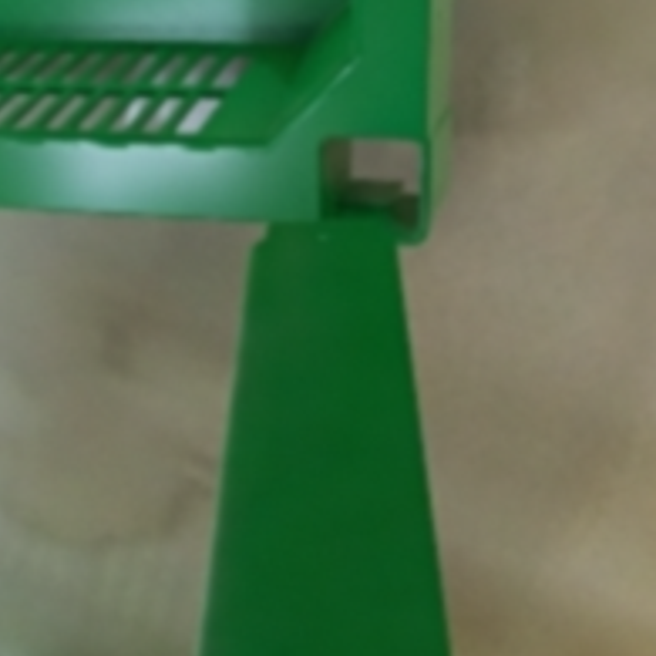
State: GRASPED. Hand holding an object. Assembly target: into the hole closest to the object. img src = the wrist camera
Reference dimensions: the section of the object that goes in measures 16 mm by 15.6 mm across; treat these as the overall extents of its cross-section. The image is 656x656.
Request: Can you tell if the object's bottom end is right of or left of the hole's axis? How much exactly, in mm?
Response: 0 mm
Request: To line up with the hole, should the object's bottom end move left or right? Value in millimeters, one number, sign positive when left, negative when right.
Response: 0
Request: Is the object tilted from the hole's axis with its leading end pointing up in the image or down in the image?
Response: Up
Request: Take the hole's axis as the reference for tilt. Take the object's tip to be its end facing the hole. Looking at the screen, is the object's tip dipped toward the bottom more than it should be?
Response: No
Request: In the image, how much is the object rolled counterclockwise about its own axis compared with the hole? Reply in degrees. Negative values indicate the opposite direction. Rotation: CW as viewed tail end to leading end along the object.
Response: 1
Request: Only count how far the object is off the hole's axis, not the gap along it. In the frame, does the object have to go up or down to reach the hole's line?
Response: It has to go up in the frame.
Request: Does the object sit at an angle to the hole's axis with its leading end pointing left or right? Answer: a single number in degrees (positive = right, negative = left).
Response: -12
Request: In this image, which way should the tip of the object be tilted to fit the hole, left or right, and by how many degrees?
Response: Right, 12 degrees
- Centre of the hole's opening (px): (369, 187)
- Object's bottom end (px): (322, 272)
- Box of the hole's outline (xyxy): [320, 137, 421, 238]
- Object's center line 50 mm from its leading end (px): (321, 450)
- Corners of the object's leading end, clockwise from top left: (264, 220), (379, 218), (379, 322), (267, 323)
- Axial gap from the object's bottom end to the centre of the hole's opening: 35 mm
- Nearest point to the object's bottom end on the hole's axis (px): (324, 255)
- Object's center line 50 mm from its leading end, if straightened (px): (224, 420)
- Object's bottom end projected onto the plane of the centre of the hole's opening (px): (368, 202)
